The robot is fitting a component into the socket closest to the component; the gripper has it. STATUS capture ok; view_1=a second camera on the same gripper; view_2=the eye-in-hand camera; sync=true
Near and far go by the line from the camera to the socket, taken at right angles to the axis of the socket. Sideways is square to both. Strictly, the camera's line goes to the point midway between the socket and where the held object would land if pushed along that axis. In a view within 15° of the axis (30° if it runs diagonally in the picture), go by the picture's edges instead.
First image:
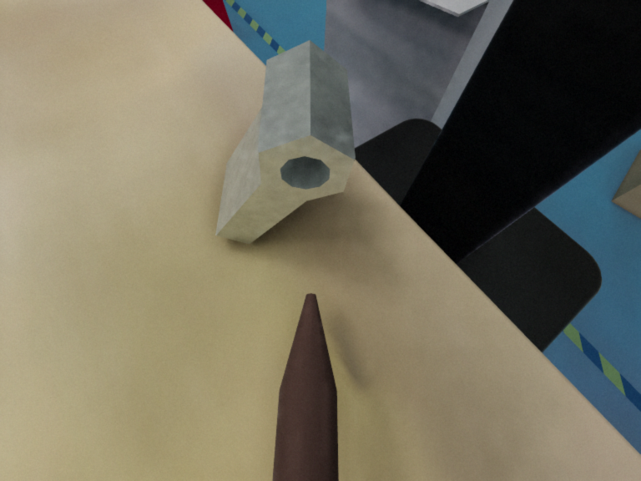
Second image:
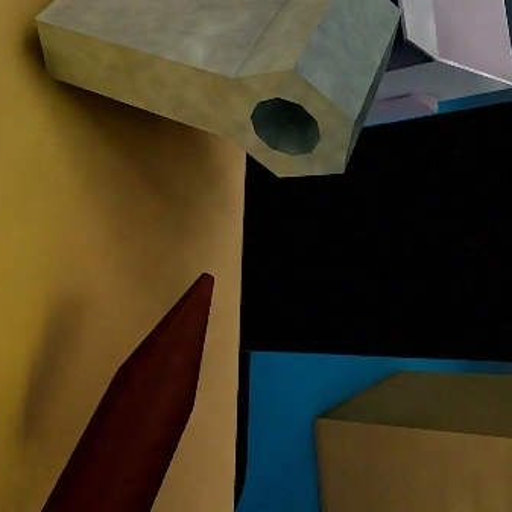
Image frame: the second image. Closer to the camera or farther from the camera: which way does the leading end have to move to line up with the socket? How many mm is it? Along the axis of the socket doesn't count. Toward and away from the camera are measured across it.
1.6 mm closer
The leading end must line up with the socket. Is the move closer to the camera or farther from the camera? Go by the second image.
Closer
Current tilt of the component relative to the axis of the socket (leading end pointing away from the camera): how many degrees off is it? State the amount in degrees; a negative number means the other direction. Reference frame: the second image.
+5
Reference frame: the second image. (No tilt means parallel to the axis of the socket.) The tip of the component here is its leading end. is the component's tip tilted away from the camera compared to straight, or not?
yes
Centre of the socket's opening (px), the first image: (305, 174)
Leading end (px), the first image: (311, 295)
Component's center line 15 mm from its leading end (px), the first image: (308, 378)
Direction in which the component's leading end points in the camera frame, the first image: [0.01, -0.86, 0.51]
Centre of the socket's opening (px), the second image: (285, 127)
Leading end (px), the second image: (207, 277)
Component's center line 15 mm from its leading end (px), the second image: (160, 377)
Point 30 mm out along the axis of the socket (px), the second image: (207, 274)
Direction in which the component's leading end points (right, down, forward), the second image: [0.27, -0.62, 0.74]
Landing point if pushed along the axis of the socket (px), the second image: (283, 134)
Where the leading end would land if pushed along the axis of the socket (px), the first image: (310, 177)
